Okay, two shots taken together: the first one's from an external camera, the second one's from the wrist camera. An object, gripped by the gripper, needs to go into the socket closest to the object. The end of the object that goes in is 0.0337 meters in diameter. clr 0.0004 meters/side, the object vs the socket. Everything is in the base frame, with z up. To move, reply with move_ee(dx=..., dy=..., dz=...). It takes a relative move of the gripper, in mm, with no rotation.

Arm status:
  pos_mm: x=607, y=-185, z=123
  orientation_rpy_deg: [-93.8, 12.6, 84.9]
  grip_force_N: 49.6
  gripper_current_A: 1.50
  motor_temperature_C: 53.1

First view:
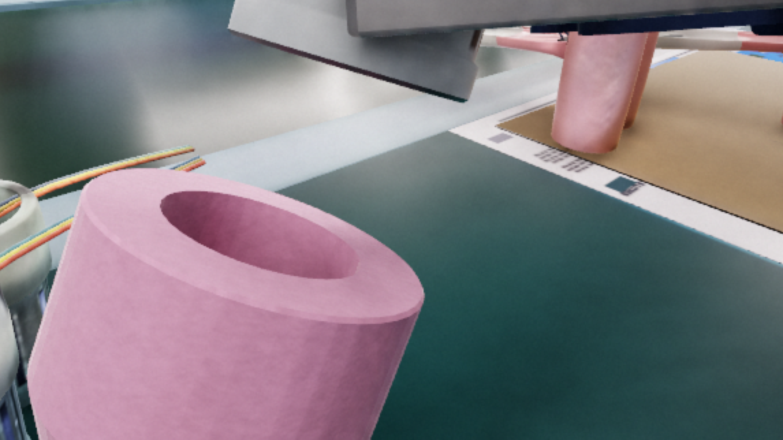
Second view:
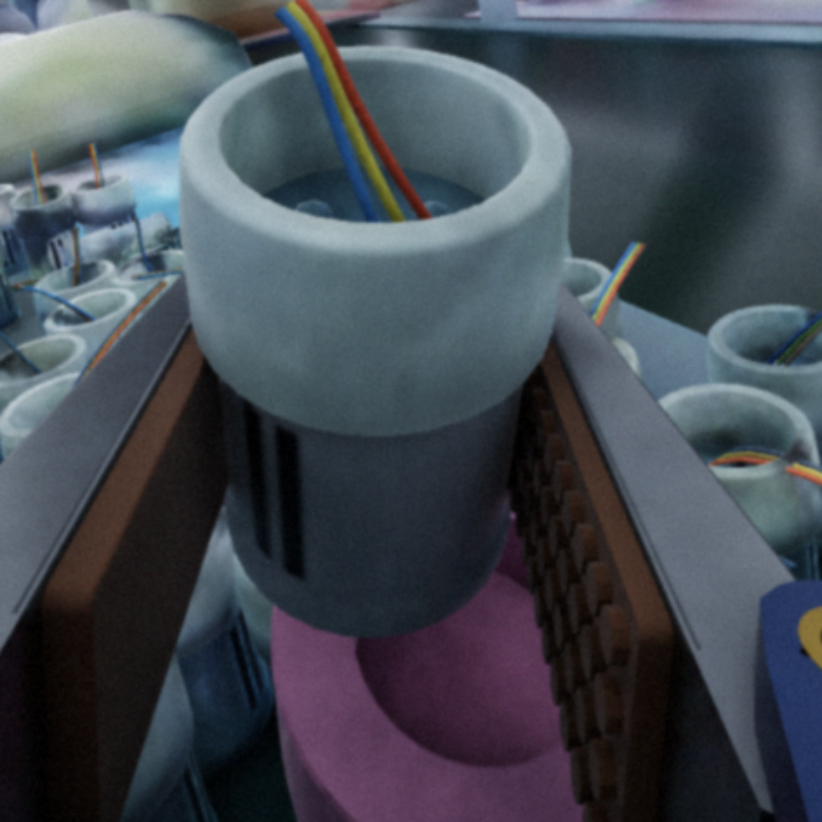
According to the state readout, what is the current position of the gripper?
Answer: x=607, y=-185, z=123

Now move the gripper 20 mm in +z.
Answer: move_ee(dx=0, dy=0, dz=20)
